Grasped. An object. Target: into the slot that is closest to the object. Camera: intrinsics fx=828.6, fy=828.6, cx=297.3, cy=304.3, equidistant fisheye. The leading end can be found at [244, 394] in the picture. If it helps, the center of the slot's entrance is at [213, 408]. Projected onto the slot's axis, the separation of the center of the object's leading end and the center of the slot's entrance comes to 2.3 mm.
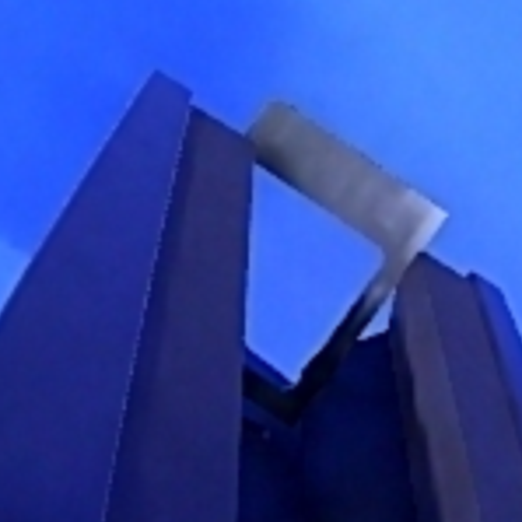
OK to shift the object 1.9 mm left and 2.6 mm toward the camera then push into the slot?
Not yet. Tilt the object's back end 3 degrees toward the camera, pivoting on its leading end. Roll it 18 degrees counterclockwise, as seen from its back end. Then make that move, and slide it straight in.
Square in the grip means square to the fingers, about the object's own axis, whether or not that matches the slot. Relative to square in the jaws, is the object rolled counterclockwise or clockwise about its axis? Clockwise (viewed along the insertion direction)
clockwise
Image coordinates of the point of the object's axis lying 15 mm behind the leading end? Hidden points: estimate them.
[320, 286]
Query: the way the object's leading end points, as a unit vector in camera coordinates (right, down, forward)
[-0.56, 0.80, 0.24]
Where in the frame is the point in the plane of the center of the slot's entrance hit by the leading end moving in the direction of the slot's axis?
[233, 409]
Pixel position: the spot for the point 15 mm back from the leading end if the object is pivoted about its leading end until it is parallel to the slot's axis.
[319, 287]
